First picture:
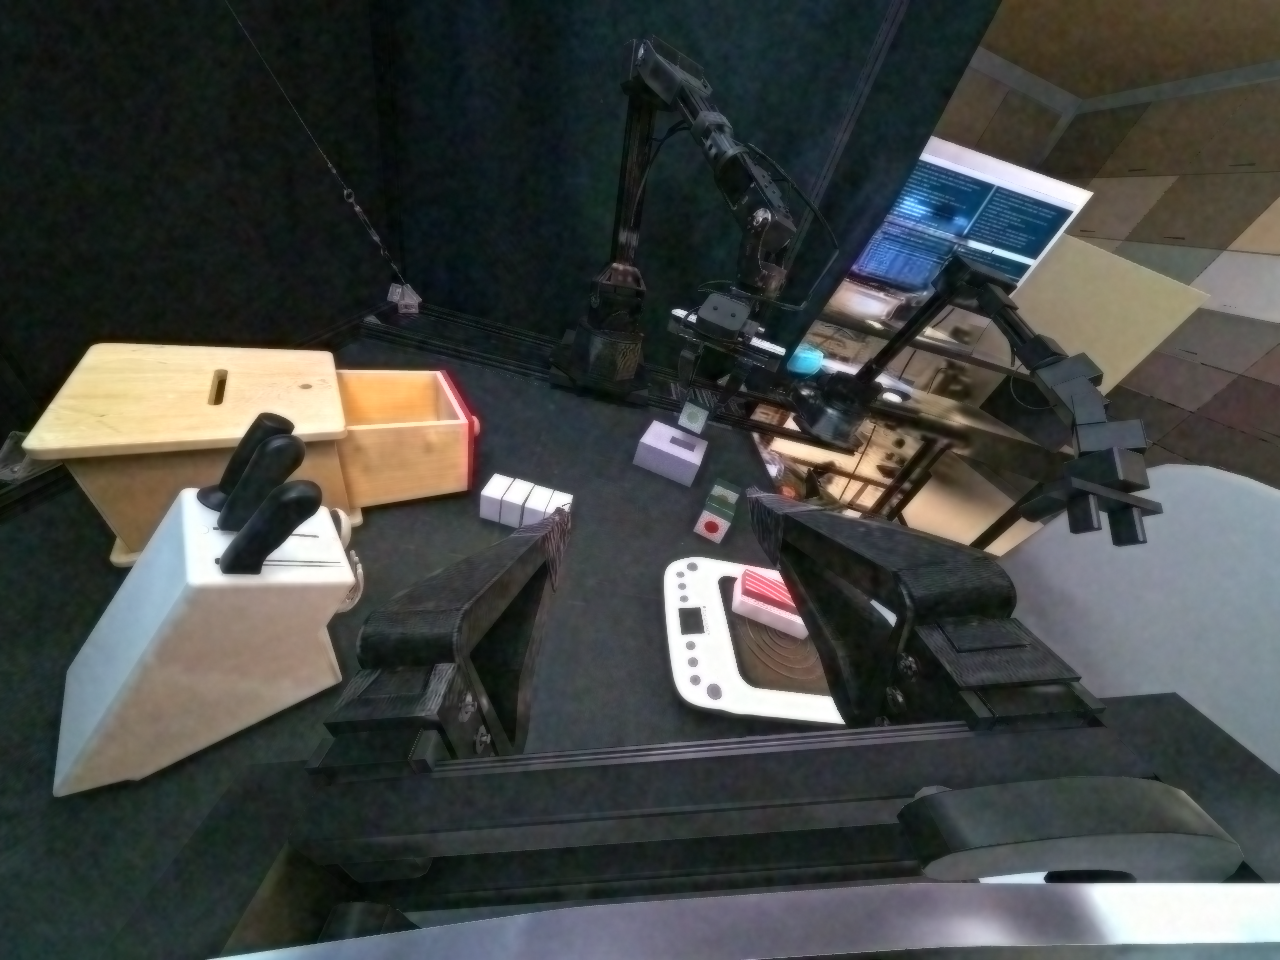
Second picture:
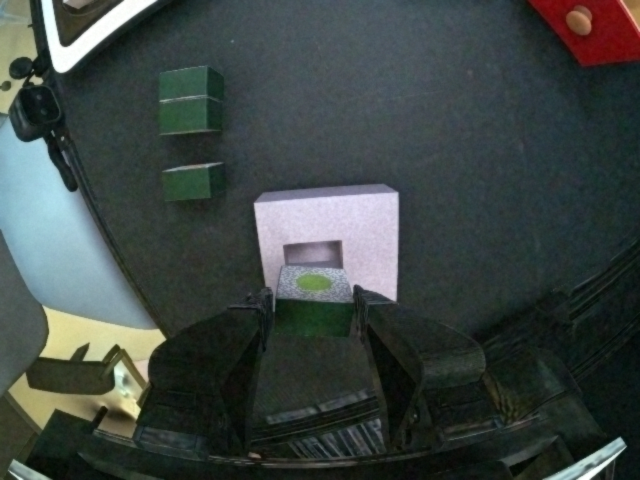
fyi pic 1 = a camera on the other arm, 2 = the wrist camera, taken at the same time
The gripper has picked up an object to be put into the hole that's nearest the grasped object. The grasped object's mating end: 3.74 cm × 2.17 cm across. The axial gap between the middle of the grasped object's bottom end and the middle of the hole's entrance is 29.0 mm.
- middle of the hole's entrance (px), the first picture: (682, 443)
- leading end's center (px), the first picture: (690, 427)
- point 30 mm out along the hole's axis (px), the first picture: (689, 427)
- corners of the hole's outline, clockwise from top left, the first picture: (672, 435), (696, 445), (693, 452), (669, 442)
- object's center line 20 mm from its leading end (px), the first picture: (695, 415)
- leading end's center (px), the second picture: (311, 282)
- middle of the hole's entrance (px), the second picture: (313, 258)
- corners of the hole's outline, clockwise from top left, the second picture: (282, 244), (342, 239), (343, 272), (286, 276)
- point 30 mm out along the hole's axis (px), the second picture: (314, 277)
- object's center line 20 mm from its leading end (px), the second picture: (312, 300)
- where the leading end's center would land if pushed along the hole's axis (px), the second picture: (311, 263)
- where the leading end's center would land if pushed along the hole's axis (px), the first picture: (684, 443)
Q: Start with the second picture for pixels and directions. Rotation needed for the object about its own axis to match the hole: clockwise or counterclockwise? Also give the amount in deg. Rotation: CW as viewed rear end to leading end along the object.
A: counterclockwise, 9°
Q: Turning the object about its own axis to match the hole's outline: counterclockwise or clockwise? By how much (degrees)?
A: counterclockwise, 9°
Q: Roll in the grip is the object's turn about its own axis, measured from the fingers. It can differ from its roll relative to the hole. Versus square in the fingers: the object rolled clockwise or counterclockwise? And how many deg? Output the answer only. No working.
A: clockwise, 4°
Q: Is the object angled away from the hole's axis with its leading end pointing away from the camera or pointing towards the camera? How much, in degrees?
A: towards, 1°
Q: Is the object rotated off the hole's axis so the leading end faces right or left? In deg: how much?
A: 0°
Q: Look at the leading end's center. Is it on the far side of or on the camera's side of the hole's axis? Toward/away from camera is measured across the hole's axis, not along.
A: far side
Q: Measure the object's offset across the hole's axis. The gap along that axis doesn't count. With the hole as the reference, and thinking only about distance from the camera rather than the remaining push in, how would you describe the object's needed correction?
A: Closer to the camera
